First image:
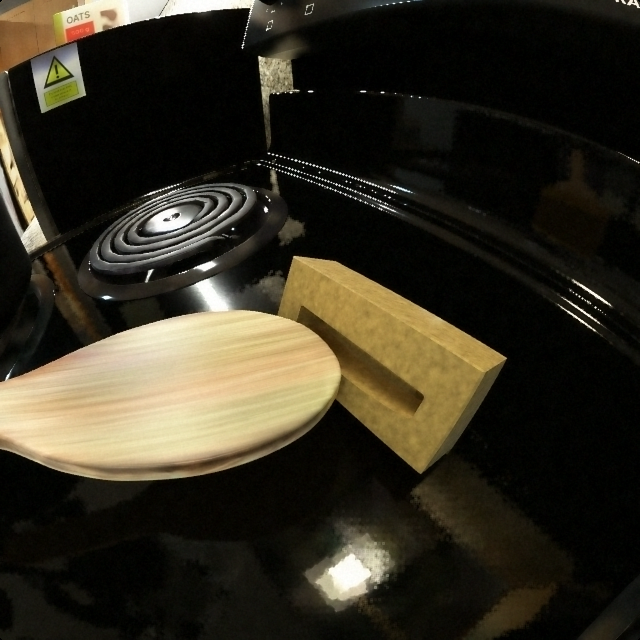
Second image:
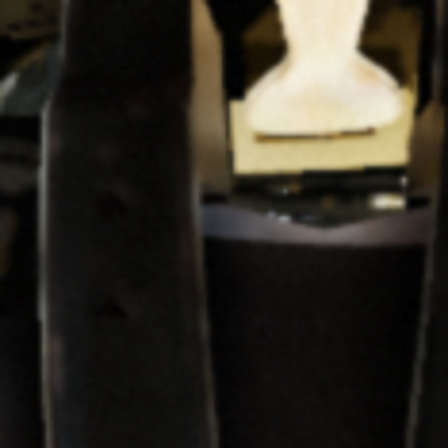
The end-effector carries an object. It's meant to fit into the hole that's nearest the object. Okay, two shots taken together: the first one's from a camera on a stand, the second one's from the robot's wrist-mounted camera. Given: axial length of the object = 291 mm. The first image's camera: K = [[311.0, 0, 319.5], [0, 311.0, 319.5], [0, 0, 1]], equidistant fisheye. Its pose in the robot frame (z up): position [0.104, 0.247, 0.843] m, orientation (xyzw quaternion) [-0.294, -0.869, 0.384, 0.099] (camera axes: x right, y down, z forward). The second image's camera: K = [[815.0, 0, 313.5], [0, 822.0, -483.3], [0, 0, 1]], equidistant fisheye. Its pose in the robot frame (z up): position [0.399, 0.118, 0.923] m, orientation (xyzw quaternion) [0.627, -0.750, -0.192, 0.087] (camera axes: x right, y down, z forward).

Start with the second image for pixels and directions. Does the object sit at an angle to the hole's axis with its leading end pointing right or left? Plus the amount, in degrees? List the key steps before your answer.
Leading end at [323, 128]
50 mm back along its center line: [323, 103]
If it were straight, that would be at [293, 137]
The difference has a component of 27.7 px right
At about 2.7 px/mm, that's 27.7 / 2.7 = 10.3 mm
Its rear end leans asin(10.3 / 50) = 12° that way, so its leading end points left
Answer: Left, 12°
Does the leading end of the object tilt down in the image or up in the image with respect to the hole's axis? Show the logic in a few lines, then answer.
Leading end at [323, 128]
50 mm back along its center line: [323, 103]
If it were straight, that would be at [293, 137]
The difference has a component of 33.7 px up in the image
At about 2.55 px/mm, that's 33.7 / 2.55 = 13.2 mm
Its rear end leans asin(13.2 / 50) = 15° that way, so its leading end points down in the image
Answer: Down
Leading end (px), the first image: [328, 350]
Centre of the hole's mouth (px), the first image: [347, 359]
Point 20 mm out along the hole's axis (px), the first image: [293, 369]
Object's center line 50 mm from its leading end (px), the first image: [153, 384]
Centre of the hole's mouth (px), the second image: [313, 128]
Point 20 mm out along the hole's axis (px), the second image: [301, 131]
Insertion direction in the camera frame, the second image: [0.23, 0.61, 0.76]
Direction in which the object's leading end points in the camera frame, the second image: [0.01, 0.81, 0.59]
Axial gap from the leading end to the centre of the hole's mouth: 3.4 mm
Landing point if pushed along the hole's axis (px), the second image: [325, 128]
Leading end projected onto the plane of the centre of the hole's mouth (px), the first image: [336, 349]
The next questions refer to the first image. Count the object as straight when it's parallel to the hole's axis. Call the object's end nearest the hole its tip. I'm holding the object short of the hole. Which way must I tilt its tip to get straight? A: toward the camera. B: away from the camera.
B
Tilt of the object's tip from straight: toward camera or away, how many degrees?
Toward, 19°
